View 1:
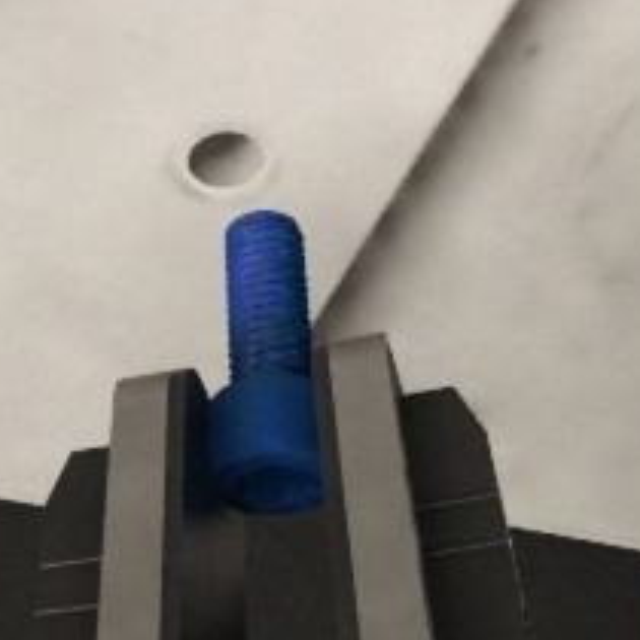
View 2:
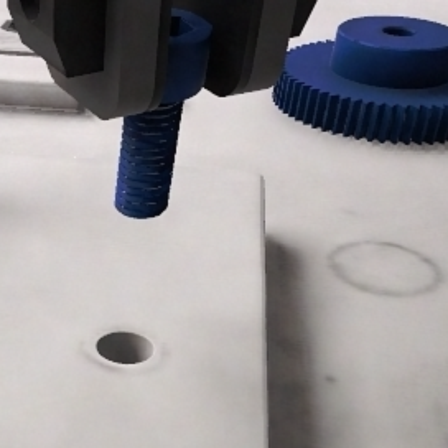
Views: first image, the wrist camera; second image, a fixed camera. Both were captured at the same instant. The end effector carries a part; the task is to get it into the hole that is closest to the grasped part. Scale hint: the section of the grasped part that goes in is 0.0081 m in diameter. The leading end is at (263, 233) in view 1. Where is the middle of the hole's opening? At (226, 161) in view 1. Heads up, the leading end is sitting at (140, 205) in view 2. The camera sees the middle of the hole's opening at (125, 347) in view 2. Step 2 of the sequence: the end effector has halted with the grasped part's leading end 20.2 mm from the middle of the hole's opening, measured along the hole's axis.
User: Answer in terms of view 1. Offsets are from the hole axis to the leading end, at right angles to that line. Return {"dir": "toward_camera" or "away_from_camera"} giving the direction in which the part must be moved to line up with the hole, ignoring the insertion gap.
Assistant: {"dir": "away_from_camera"}

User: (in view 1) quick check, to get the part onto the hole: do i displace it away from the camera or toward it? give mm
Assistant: away from the camera, 8.2 mm

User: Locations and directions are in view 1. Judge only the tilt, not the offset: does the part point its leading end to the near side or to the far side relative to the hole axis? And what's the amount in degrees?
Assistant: near side, 8°

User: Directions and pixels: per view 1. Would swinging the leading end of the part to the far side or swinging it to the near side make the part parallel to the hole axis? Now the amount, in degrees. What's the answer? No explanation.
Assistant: far side, 8°
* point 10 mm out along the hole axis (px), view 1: (230, 221)
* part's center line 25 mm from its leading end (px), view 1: (276, 455)
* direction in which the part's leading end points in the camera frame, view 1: [-0.04, -0.73, 0.68]
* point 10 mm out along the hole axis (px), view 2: (130, 292)
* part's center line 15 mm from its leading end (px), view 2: (152, 116)
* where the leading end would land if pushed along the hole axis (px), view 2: (129, 317)
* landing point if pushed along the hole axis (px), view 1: (252, 107)
